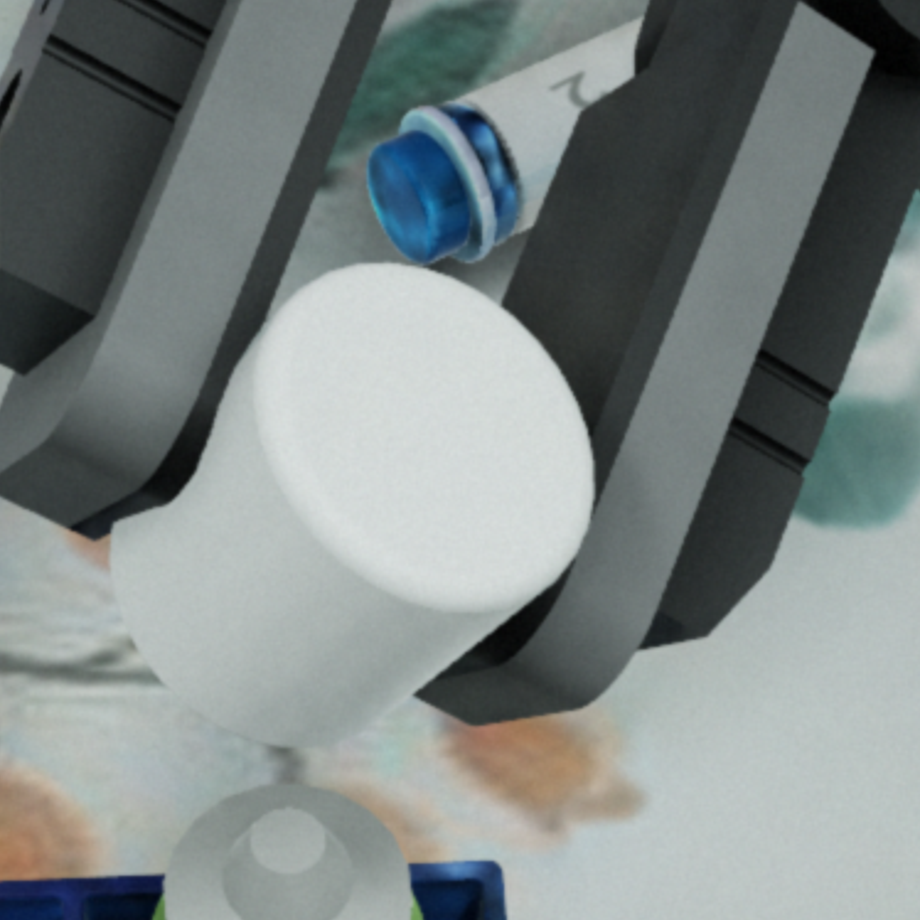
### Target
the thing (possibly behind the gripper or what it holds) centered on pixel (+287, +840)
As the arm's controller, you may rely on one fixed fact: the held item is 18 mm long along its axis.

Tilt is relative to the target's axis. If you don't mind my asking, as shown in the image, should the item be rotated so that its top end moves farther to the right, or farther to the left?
Its top end should move 25.9° farther to the left.

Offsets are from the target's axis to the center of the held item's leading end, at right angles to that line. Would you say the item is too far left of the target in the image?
Yes

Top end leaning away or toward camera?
toward

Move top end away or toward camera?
away

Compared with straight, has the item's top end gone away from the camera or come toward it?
Toward

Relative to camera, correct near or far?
Near

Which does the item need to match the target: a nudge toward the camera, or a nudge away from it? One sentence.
It needs a nudge toward the camera.
